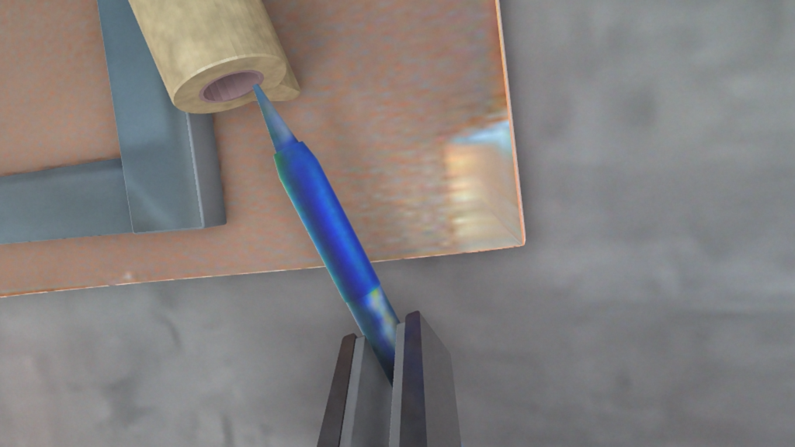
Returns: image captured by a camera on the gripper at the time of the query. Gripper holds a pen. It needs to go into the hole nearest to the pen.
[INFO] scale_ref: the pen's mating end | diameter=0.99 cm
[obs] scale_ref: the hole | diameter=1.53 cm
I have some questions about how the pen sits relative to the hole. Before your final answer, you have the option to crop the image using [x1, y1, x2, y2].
[190, 0, 420, 230]
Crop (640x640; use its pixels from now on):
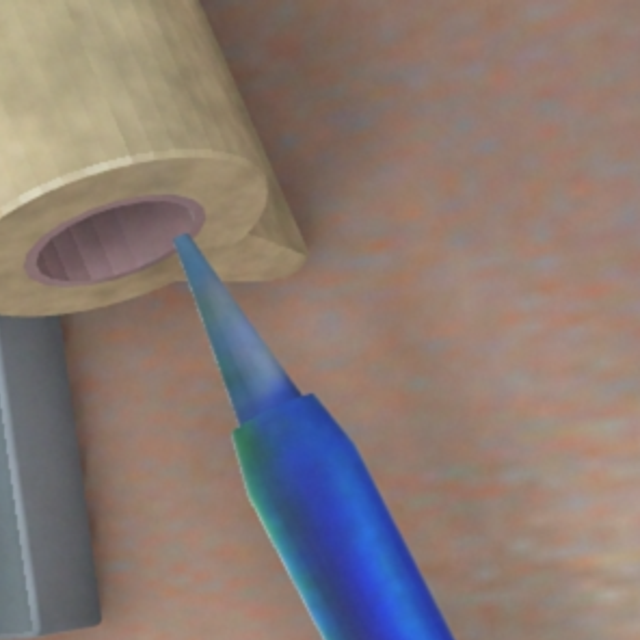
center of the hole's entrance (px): [117, 242]
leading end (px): [180, 237]
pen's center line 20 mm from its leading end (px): [279, 428]
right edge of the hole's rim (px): [194, 215]
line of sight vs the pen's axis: 76 degrees
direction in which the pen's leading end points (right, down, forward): [-0.44, -0.89, -0.12]
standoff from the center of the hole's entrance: 2.5 mm
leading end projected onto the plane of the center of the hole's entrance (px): [170, 213]

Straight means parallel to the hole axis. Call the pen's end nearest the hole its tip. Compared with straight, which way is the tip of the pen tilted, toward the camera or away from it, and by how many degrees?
Toward the camera, 7°

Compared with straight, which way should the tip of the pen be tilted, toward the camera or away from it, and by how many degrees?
Away from the camera, 7°

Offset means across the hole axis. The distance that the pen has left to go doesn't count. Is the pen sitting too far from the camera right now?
No

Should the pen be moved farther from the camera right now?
Yes

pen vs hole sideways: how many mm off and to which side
5.7 mm, right

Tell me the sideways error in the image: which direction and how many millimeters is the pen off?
Right, 5.7 mm

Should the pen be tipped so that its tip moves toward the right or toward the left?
Its tip should move toward the right.

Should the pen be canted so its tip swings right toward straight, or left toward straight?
Right
